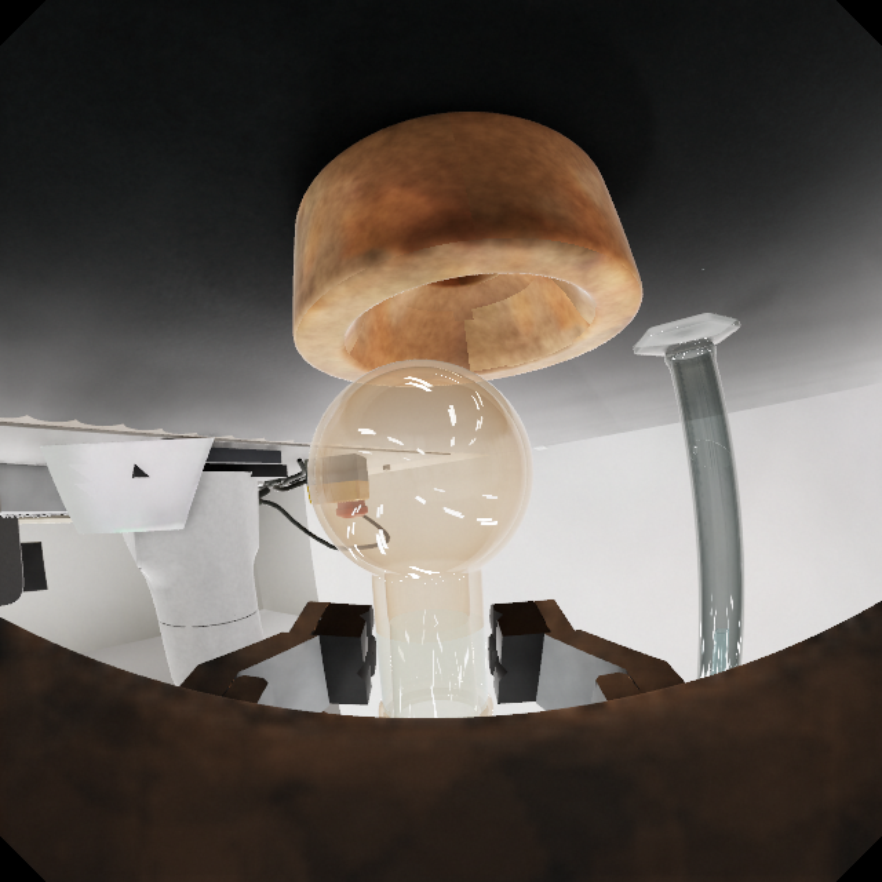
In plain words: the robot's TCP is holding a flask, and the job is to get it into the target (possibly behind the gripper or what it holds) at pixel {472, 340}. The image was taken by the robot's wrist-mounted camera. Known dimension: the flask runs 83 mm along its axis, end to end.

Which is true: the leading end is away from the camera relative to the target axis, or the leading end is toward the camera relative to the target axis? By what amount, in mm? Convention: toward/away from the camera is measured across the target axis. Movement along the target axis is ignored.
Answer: away, 2.1 mm
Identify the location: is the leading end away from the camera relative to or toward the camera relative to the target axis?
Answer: away
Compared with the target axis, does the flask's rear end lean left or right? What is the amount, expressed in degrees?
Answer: left, 3.8 deg
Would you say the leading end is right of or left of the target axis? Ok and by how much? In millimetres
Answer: left, 13.4 mm
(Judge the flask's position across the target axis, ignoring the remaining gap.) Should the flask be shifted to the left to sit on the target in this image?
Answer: No
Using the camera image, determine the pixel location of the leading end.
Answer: (415,365)
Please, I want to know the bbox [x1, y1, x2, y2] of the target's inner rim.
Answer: [343, 275, 595, 377]
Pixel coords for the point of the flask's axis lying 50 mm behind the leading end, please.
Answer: (427,589)
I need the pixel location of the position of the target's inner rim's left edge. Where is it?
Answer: (347,357)
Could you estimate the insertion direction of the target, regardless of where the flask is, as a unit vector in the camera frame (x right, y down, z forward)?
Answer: [-0.12, -0.98, 0.13]
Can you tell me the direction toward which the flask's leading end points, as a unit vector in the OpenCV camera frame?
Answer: [-0.05, -0.99, 0.14]
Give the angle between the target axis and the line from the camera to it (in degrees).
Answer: 69.3 deg
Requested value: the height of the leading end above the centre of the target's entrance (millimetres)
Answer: 3.6 mm
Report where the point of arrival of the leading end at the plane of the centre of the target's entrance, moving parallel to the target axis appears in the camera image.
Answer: (414,350)
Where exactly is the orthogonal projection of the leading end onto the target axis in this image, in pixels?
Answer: (474,354)
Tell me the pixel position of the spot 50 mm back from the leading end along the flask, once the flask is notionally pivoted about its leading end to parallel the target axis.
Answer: (442,587)
